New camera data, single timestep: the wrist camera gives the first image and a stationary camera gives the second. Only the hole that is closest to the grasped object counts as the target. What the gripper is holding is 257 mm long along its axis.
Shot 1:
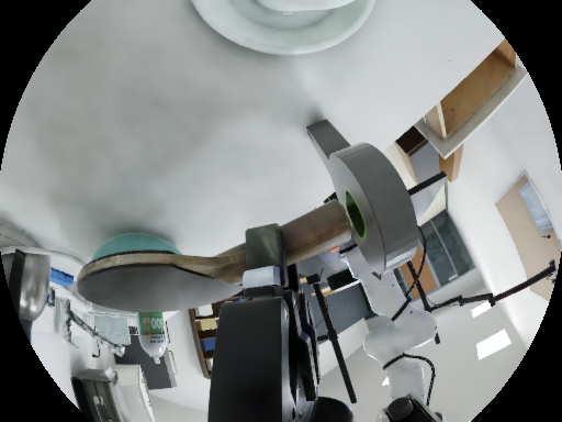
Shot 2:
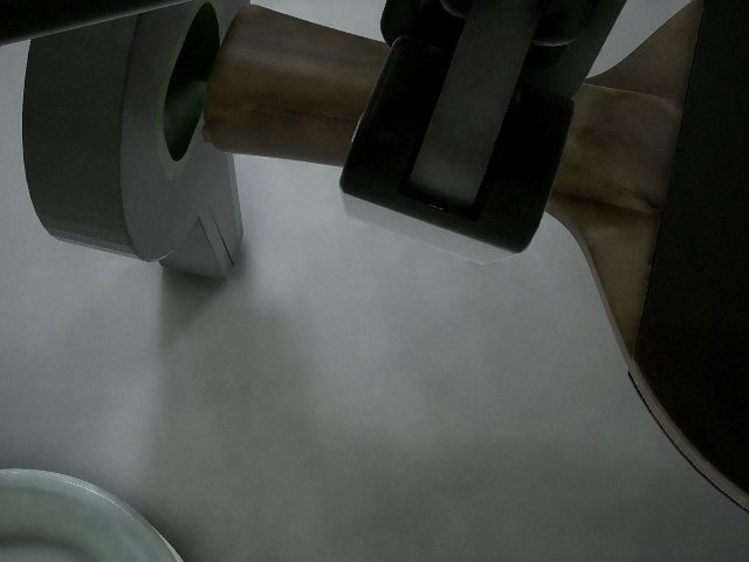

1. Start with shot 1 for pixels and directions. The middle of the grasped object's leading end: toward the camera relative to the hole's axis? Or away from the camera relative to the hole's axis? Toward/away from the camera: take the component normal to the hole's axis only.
away
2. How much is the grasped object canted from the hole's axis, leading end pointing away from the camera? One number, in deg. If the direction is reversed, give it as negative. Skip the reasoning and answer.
1
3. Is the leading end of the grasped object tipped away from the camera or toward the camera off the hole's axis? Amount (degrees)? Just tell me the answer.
away, 1 degree
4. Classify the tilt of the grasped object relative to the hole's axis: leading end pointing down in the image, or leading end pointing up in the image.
up
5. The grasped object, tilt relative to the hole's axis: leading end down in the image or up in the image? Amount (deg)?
up, 2 degrees
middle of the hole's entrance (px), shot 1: x=354, y=215
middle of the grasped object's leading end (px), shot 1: x=344, y=219
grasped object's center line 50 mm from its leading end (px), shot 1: x=276, y=249
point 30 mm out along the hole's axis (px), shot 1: x=312, y=233
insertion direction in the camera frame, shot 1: [0.91, -0.38, -0.13]
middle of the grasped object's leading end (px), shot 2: x=227, y=75
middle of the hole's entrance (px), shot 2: x=192, y=82
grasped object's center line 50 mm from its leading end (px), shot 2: x=440, y=119
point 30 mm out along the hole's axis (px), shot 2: x=320, y=110
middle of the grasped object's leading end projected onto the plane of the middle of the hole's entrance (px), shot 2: x=200, y=70
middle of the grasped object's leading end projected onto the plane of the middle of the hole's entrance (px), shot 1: x=352, y=215
